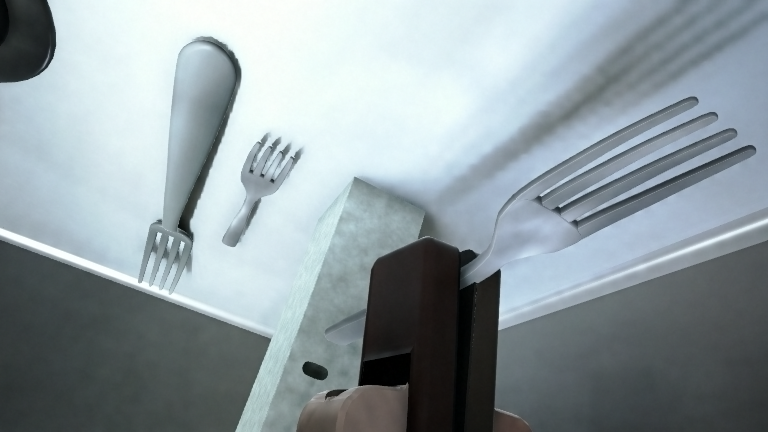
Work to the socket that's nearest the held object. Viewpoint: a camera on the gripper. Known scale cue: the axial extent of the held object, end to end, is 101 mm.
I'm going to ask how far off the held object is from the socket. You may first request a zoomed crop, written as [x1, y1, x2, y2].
[250, 280, 370, 400]
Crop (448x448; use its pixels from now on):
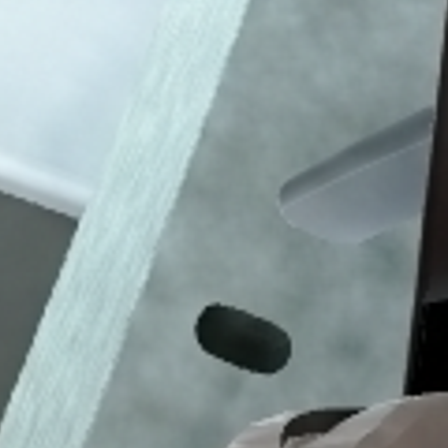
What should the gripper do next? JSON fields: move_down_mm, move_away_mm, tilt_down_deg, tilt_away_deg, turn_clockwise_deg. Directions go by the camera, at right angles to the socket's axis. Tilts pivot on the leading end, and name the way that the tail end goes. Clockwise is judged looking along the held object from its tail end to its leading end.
{"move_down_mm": 5.6, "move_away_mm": -0.1, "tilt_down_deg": -1, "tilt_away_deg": -9, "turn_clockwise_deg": 0}
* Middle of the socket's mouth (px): (243, 339)
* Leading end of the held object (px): (309, 218)
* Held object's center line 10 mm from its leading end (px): (382, 181)
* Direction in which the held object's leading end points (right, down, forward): [-0.53, 0.40, 0.74]
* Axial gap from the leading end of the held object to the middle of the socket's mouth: 22.4 mm
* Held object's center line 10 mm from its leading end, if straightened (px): (361, 189)
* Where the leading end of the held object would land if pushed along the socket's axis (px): (214, 272)
